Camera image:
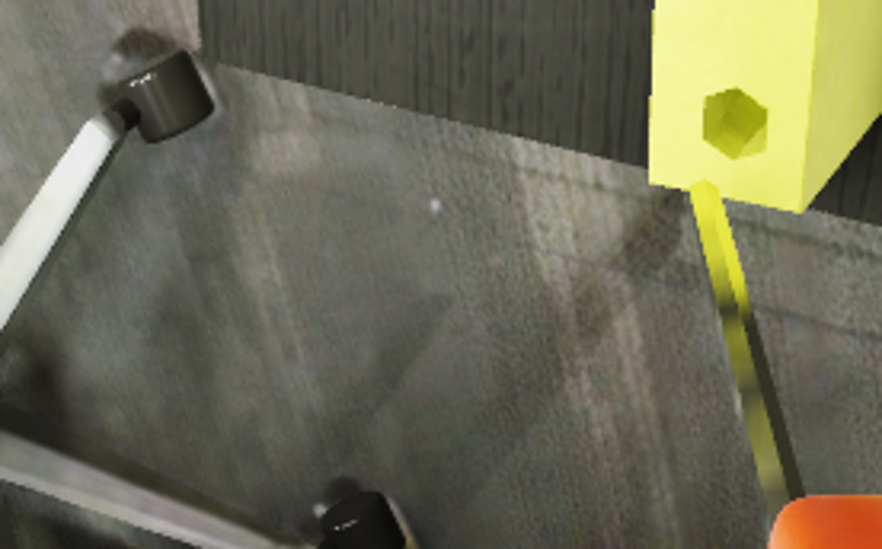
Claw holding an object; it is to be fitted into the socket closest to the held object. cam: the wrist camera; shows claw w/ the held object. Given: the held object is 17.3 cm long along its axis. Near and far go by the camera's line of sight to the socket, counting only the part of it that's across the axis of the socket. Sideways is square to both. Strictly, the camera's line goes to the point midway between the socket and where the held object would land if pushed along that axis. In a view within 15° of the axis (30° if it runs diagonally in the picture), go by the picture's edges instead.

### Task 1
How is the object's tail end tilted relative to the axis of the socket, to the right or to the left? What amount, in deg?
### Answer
Right, 15°
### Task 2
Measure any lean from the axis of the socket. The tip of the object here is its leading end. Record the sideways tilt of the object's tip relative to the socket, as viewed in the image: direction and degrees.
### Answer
Left, 15°
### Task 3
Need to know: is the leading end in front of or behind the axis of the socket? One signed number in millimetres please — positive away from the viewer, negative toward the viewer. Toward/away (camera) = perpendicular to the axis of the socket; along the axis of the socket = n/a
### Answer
8
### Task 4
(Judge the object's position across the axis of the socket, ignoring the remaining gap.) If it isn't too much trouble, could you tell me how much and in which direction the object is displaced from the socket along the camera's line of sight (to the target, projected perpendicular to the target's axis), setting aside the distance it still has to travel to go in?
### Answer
8 mm away from the camera
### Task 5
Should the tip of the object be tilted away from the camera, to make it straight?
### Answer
No
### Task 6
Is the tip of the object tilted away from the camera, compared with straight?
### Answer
Yes
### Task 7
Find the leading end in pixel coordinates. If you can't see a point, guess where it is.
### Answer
(702, 193)
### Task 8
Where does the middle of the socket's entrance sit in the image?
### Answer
(734, 124)
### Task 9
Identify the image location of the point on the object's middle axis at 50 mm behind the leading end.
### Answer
(732, 331)
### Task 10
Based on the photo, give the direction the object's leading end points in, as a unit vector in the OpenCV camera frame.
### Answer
[0.00, -0.53, 0.85]
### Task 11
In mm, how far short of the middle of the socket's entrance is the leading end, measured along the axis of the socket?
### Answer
6 mm
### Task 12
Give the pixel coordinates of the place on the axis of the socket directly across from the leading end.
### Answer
(719, 141)
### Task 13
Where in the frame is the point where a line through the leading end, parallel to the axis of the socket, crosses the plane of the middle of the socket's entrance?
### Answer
(717, 175)
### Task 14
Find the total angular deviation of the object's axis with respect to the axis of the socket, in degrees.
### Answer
26°
